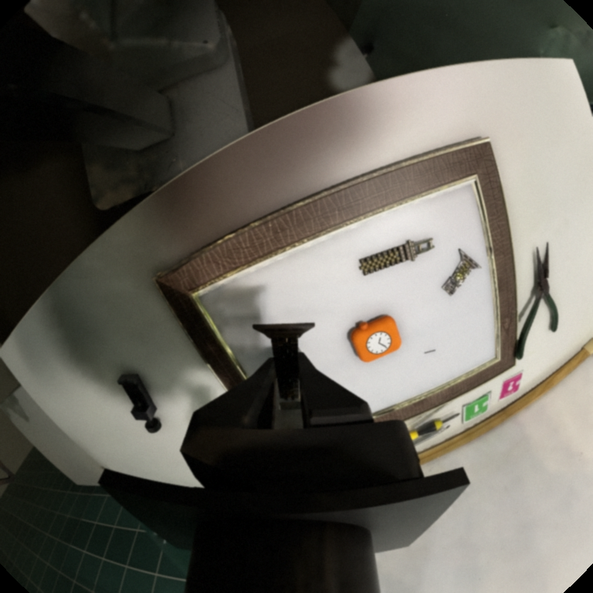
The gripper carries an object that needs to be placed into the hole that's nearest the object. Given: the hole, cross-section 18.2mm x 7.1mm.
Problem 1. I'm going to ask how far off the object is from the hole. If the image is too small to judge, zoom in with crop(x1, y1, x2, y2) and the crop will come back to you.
crop(240, 320, 350, 430)
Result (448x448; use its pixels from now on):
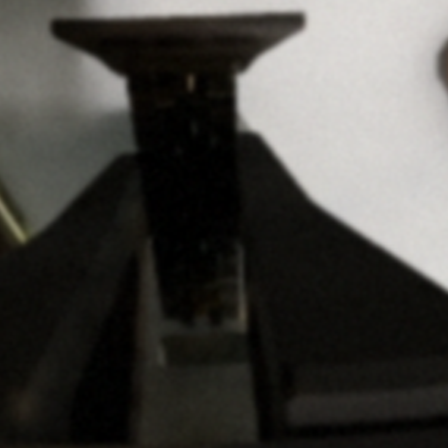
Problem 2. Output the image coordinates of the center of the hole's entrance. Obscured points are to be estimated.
(217, 348)
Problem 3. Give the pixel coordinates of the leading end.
(202, 324)
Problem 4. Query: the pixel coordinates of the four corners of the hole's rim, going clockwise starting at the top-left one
(160, 335), (275, 329), (277, 361), (158, 367)
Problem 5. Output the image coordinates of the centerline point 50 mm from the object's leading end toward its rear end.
(179, 52)
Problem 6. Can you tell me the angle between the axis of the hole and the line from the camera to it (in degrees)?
45°
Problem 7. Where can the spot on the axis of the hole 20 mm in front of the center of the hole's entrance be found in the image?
(206, 254)
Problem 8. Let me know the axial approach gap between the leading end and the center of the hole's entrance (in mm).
3.2 mm
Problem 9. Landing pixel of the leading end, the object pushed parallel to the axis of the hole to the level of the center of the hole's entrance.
(204, 338)
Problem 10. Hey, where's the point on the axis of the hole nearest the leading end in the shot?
(216, 334)
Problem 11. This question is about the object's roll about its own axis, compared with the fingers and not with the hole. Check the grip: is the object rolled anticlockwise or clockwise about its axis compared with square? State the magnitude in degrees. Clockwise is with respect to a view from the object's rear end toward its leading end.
Clockwise, 2°
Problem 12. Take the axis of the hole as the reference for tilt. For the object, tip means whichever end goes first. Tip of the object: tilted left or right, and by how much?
Left by 2°
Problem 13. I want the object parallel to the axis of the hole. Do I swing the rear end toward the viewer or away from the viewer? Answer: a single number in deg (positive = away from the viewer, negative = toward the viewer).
0
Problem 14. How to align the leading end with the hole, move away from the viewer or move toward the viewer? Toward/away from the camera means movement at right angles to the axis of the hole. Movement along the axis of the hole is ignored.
Toward
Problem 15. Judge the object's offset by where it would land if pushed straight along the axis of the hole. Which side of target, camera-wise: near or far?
Far.
